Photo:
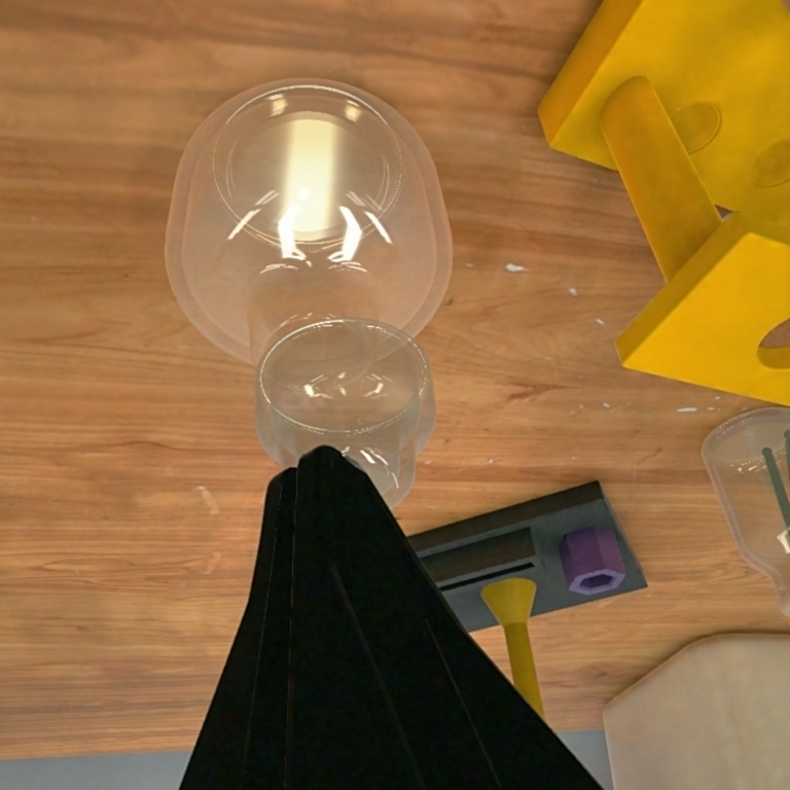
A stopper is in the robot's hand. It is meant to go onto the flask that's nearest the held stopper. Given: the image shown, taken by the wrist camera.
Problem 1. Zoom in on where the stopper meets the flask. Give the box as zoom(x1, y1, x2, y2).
zoom(250, 200, 590, 540)
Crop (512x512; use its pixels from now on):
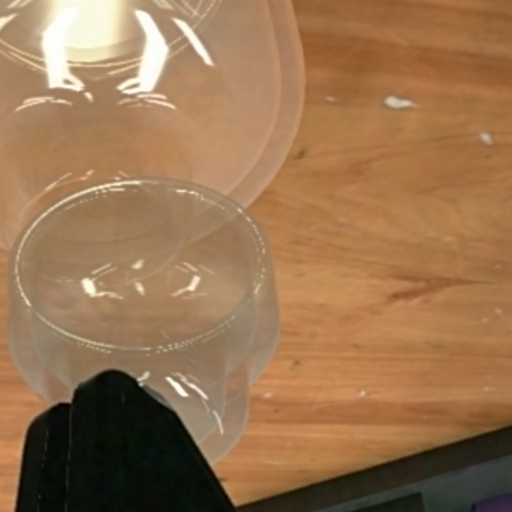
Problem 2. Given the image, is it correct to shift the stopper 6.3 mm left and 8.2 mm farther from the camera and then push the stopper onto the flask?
Not yet. Tilt the stopper's back end 3 degrees farther from the camera, pivoting on its leading end. Then make that move, and push it straight on.
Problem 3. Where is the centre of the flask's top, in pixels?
(98, 234)
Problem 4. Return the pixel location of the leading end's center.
(141, 270)
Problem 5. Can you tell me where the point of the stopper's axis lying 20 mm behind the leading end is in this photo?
(147, 379)
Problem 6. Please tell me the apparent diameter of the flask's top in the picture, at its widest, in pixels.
186 px
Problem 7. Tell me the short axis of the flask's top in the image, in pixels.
121 px
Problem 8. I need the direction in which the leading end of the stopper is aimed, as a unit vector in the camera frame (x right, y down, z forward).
[-0.09, -0.75, 0.66]
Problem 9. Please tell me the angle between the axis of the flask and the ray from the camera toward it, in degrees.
49 degrees
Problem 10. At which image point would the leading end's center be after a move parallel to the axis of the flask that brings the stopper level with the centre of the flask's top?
(136, 198)
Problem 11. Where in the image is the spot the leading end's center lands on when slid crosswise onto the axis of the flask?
(100, 306)
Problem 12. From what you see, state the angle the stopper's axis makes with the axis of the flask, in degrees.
3 degrees
